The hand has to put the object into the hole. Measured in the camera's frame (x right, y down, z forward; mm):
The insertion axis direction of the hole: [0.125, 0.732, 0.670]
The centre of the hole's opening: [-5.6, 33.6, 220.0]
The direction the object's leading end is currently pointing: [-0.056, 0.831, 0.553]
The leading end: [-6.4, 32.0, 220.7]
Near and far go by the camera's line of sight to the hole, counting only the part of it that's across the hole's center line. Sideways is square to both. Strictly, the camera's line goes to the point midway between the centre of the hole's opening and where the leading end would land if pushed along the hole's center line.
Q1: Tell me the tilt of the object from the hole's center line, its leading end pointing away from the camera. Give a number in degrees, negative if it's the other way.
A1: -7
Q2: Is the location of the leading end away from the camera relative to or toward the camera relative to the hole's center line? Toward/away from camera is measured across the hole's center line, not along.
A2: away
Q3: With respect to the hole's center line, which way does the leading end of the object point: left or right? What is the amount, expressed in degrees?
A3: left, 12°
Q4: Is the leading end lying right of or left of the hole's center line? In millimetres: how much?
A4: 0 mm
